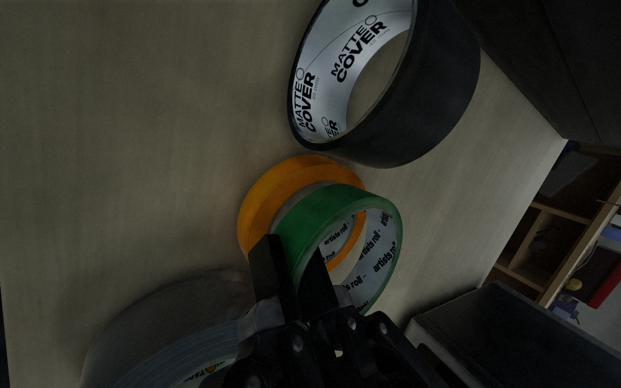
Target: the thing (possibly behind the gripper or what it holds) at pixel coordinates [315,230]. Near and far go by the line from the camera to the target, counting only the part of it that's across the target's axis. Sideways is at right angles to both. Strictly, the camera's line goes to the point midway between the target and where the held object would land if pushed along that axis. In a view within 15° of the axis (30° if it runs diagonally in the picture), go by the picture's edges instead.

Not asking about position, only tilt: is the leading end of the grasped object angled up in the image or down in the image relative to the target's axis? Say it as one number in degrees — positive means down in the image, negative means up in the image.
6.0
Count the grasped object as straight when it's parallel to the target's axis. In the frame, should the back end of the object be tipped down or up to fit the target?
down
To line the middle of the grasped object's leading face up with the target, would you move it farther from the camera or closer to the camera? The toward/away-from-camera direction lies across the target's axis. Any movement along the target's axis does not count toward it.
farther
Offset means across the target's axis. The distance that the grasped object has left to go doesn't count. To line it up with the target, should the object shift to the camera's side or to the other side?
the other side
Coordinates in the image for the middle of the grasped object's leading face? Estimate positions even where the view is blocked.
(325, 251)
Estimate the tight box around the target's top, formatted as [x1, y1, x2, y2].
[246, 163, 368, 288]
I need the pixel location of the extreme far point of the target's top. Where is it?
(344, 259)
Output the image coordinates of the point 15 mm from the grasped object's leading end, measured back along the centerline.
(341, 263)
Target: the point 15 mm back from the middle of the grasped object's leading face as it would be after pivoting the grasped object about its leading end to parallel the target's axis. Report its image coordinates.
(339, 265)
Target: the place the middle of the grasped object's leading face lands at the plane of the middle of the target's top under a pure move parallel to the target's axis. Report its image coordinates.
(303, 228)
